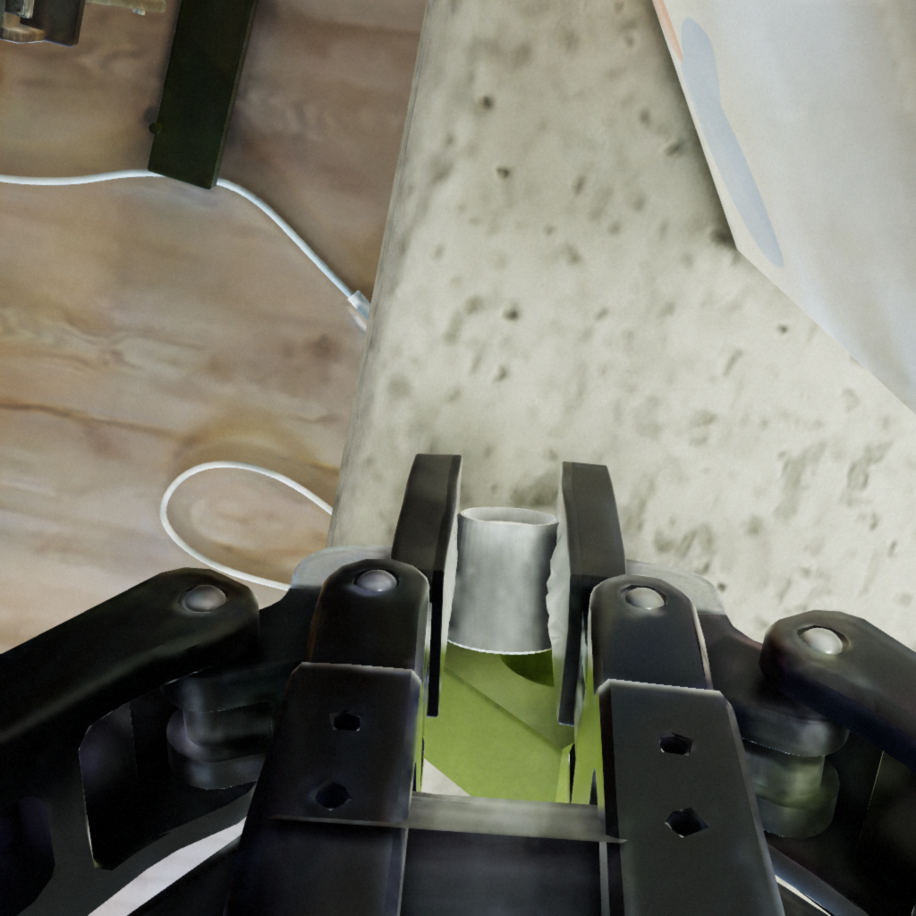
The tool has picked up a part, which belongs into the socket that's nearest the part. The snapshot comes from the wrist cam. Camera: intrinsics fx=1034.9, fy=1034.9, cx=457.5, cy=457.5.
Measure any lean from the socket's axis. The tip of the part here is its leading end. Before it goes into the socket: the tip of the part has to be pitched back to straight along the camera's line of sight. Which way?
Away from the lens
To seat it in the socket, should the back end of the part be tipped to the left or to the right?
right
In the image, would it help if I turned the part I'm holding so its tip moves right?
No
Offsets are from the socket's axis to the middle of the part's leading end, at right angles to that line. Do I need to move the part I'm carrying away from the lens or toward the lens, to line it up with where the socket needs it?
I need to move it away from the lens.
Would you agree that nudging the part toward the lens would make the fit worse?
Yes
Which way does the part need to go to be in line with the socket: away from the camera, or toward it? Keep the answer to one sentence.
It needs to go away from the camera.
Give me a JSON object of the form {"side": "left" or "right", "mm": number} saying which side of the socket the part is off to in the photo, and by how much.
{"side": "left", "mm": 9}
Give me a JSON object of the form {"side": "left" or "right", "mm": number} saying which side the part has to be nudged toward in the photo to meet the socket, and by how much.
{"side": "right", "mm": 9}
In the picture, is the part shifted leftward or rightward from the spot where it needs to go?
It's shifted leftward.
